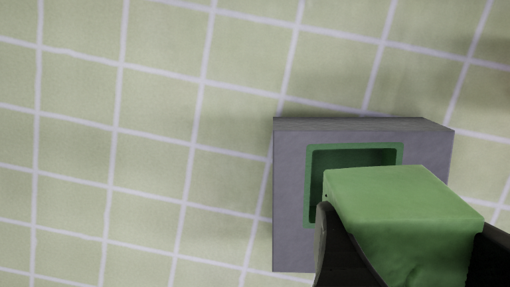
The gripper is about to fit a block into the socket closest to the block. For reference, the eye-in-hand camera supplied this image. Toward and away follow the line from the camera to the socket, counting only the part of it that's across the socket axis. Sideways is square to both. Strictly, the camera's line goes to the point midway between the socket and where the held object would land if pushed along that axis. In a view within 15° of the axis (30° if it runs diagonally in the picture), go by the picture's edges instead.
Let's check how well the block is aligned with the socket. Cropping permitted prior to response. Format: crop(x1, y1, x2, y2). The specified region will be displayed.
crop(240, 37, 490, 287)
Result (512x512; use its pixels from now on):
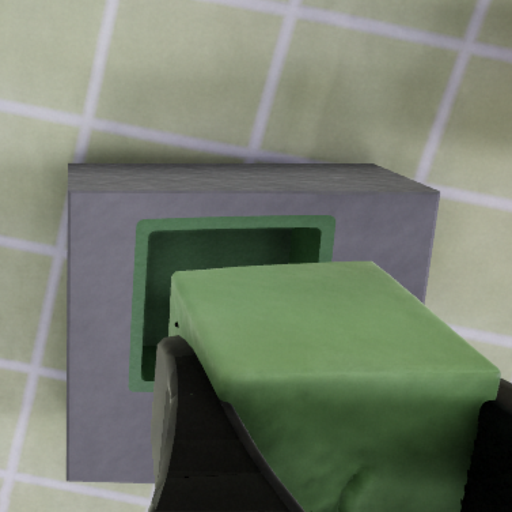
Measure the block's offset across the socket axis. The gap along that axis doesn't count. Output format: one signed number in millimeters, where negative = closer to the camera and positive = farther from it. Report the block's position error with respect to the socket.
-8.6
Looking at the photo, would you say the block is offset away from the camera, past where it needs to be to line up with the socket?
No
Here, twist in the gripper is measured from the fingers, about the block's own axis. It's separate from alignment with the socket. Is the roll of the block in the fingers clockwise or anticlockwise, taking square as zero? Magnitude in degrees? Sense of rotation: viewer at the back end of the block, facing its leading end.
0.1 degrees anticlockwise
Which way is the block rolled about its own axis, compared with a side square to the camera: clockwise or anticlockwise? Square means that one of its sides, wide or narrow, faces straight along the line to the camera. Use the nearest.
clockwise
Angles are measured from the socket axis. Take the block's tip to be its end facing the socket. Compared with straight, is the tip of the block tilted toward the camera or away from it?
The tip is tilted 3.7° toward the camera.
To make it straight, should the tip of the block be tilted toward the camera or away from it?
The tip should be tilted 3.7° away from the camera.
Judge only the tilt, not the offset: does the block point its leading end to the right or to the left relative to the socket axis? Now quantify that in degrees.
1.7 degrees left
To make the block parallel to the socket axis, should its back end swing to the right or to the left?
left
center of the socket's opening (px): (228, 307)
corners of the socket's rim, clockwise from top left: (146, 226), (321, 227), (306, 384), (140, 380)
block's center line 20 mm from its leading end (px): (308, 418)
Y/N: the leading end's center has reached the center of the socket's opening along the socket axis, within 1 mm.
no
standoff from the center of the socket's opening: 43.1 mm
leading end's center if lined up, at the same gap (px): (280, 396)
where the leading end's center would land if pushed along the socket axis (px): (216, 274)
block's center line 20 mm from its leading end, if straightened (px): (301, 413)
